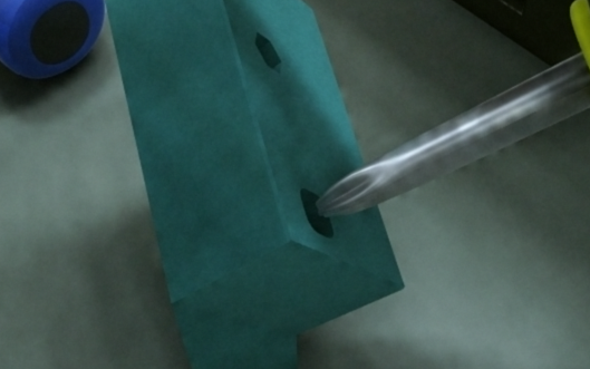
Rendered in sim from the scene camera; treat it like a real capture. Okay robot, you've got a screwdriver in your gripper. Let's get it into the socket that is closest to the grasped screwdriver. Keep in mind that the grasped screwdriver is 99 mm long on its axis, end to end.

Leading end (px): x=320, y=210
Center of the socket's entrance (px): x=317, y=213
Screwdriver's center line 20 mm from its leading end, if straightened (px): x=455, y=137
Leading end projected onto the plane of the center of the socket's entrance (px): x=309, y=216

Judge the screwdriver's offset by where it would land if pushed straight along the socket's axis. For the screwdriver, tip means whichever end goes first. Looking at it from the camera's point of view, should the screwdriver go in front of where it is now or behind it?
behind

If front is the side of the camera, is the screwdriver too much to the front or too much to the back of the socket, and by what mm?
Too much to the front, 3.0 mm.

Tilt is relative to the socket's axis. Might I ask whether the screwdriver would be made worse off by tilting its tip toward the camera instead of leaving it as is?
No

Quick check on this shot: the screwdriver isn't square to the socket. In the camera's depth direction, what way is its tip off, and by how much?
Away from the camera, 3°

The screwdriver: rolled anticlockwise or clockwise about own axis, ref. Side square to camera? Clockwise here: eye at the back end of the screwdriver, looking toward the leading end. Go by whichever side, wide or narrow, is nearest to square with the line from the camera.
Clockwise

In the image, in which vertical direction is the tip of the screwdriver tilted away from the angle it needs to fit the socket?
Up
